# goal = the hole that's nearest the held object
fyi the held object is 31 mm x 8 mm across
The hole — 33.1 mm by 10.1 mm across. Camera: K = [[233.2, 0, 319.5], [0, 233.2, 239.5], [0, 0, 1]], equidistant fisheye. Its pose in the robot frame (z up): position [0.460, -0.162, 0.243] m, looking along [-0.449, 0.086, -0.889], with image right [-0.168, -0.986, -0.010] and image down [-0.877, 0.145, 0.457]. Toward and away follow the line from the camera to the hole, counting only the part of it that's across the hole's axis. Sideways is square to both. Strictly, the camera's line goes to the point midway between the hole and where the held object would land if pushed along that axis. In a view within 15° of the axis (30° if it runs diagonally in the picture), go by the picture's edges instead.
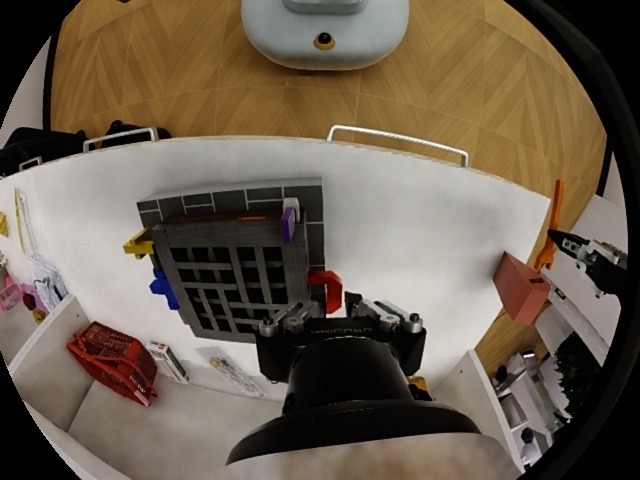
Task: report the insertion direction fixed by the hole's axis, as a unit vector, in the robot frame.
[-0.98, 0.21, 0.00]
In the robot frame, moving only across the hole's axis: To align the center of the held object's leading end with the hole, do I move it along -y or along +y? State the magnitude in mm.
Unclear from this view: somewhere between 6.0 mm -y and 5.0 mm +y. I'd look again from closer, or from another side.
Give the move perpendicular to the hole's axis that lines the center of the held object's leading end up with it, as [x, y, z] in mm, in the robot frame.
[0.0, 0.0, -0.2]
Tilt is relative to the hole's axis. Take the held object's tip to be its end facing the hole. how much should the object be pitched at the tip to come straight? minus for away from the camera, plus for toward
-3°
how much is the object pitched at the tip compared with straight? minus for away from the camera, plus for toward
+3°
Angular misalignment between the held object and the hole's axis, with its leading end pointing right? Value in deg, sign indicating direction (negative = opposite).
9
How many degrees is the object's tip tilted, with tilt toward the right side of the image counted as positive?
9°
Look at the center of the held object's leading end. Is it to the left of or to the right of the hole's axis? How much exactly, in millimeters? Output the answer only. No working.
right, 0.2 mm
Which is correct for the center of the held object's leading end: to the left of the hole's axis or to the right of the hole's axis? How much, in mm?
right, 0.2 mm
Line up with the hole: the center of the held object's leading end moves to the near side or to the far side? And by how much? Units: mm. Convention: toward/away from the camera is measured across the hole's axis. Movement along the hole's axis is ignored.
Can't tell exactly from this view: probably between 10.0 mm to the near side and 5.0 mm to the far side. I'd look again from closer, or from another side.
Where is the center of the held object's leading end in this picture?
(542, 269)
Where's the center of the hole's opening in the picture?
(536, 280)
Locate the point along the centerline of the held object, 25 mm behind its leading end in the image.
(547, 250)
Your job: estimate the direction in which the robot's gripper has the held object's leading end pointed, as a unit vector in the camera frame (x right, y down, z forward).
[-0.01, 0.95, 0.32]
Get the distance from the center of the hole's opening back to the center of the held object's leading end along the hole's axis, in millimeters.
17.9 mm
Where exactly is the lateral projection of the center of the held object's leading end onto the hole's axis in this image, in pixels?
(542, 269)
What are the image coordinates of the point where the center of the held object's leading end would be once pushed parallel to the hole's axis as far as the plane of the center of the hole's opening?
(536, 280)
